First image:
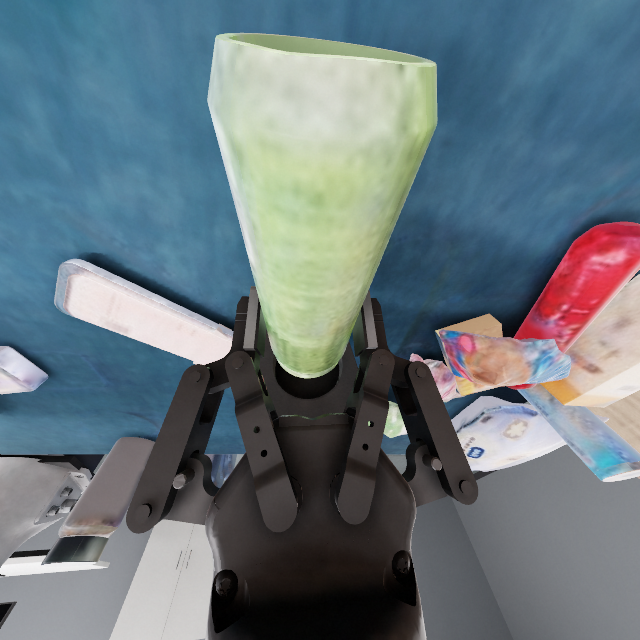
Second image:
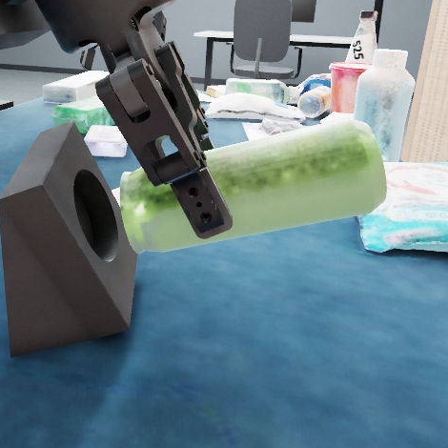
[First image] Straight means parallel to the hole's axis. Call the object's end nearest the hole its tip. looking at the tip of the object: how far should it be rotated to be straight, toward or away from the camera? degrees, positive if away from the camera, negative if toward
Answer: +7°
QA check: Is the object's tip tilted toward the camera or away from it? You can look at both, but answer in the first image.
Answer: The tip is tilted 7° toward the camera.
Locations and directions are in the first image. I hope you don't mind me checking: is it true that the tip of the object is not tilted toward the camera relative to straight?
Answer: No
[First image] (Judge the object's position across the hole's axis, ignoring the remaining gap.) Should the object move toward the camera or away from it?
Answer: toward
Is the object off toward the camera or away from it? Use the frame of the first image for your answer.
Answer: away
